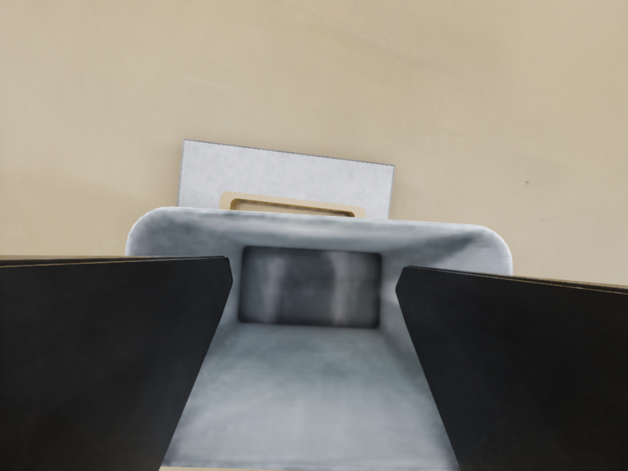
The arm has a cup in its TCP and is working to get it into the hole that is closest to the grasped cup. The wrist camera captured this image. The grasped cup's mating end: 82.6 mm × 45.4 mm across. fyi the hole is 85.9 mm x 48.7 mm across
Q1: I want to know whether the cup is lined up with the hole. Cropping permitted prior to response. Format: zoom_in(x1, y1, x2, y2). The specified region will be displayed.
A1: zoom_in(90, 110, 450, 470)
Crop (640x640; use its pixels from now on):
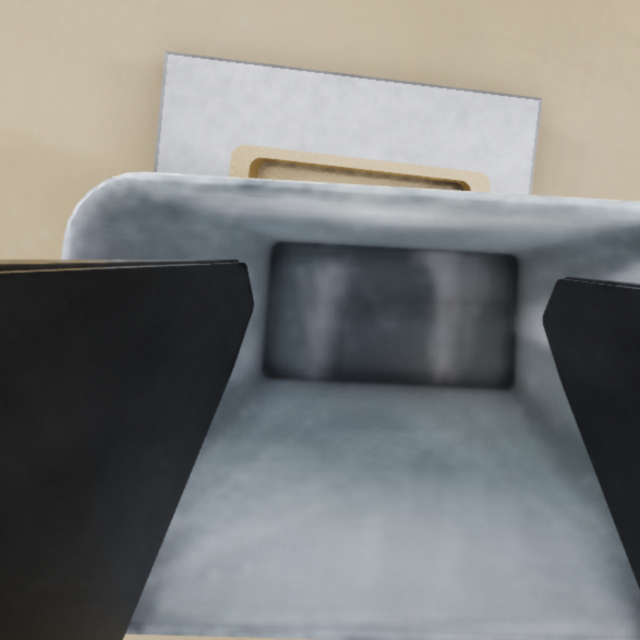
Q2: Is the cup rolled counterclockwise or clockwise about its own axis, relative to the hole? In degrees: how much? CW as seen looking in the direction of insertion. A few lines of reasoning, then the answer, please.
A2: Across its leading end, its midline runs from (267, 308) to (514, 320)
Matched to the hole, that would run from (267, 301) to (514, 327)
So it's rolled about 3° counterclockwise
So: Counterclockwise, 3 deg
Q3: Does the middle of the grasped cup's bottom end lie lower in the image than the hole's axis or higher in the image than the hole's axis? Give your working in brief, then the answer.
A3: Leading end at (392, 314), hole at (355, 231)
Gap along the axis ≈ 27.8 mm
Pushed straight in, it lands at (390, 297)
Its miss has a component of 66.2 px down in the image
Scale that way ≈ 2.56 px/mm
Offset = 66.2 / 2.56 = 25.9 mm
So: Lower
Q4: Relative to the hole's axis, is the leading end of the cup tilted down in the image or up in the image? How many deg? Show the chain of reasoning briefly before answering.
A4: Leading end at (392, 314)
50 mm back along its center line: (397, 343)
If it were straight, that would be at (398, 368)
The difference has a component of 24.9 px up in the image
At about 4.51 px/mm, that's 24.9 / 4.51 = 5.5 mm
Its back end leans asin(5.5 / 50) = 6° that way, so its leading end points down in the image
So: Down, 6 deg
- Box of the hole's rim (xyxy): [237, 156, 472, 304]
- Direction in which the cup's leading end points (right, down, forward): [-0.04, 0.07, 1.00]
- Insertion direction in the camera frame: [-0.04, -0.04, 1.00]
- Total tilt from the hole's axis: 6 deg
